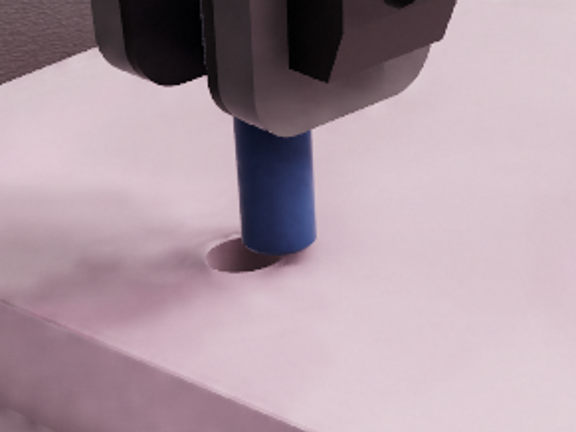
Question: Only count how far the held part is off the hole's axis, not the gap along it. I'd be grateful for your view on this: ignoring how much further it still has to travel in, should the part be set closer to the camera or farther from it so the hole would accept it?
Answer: farther
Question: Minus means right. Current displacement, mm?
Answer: -3.6 mm
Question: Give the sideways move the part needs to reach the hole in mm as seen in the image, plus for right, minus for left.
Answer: -3.6 mm
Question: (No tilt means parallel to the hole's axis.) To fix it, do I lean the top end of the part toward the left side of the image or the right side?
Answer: Left side
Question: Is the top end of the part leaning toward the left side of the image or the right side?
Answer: Right side
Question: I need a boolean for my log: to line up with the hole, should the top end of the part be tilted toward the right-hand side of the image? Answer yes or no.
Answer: no
